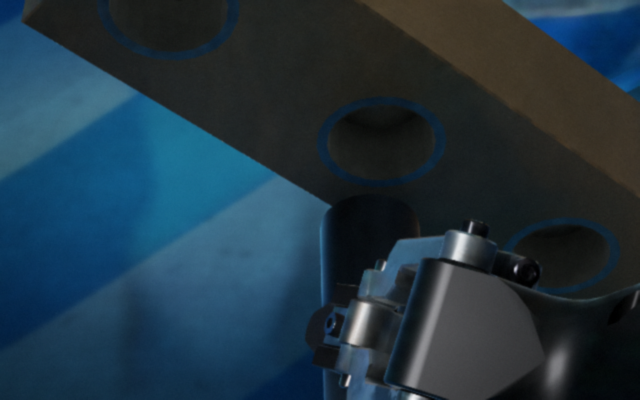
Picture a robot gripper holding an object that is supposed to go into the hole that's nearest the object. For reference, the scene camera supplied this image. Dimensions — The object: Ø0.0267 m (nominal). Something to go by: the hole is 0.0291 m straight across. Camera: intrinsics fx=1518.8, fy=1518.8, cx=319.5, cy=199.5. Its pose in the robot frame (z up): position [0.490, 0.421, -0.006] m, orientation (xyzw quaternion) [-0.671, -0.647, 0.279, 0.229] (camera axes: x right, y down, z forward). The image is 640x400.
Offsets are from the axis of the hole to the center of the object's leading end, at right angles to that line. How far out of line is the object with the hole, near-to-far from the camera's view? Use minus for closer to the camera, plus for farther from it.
+17 mm
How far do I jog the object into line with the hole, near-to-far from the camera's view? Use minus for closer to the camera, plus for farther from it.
-17 mm
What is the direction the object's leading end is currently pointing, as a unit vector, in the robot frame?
[-1.00, -0.01, -0.01]
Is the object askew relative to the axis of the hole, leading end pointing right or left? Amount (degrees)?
left, 1 degree
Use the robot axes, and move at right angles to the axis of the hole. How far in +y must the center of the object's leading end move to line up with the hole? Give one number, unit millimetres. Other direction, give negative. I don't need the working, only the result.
5
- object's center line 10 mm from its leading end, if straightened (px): [370, 255]
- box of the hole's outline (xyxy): [327, 104, 435, 179]
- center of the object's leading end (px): [369, 227]
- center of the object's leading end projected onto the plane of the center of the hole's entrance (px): [368, 185]
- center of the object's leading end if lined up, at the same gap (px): [383, 185]
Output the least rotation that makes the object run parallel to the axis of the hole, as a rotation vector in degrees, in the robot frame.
[0, 0, -1]
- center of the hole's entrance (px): [381, 143]
